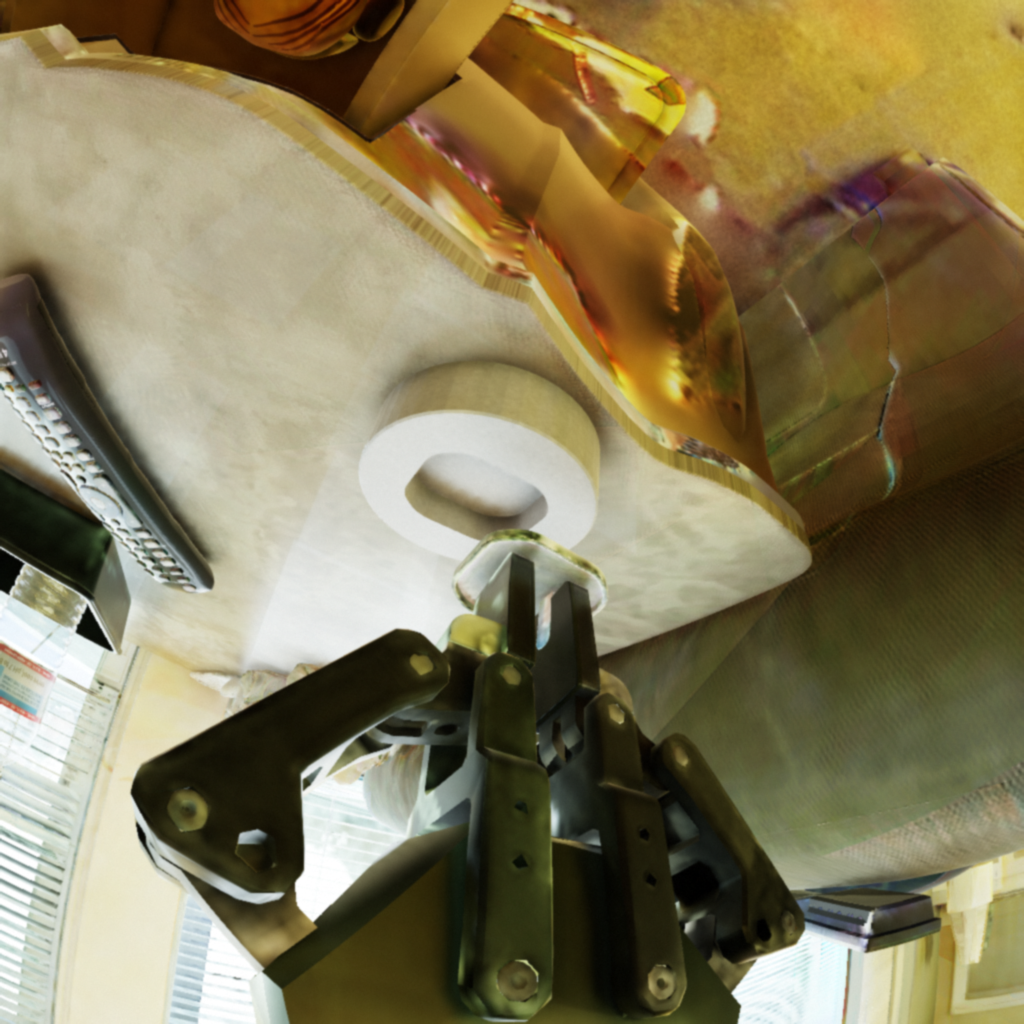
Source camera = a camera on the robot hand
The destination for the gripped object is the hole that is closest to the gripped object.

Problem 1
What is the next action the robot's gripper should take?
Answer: Swing the gripped object's back end 14 deg away from the camera, pivoting on its leading end. Shift the gripped object 20.4 mm left and 4.4 mm away from the camera. Then slide it straight in.
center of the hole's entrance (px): [475, 502]
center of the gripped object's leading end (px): [530, 584]
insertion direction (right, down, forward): [0.13, -0.79, 0.59]
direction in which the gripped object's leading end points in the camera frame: [0.10, -0.63, 0.77]
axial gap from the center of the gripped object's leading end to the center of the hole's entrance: 28.5 mm
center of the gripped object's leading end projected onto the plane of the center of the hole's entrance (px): [540, 504]
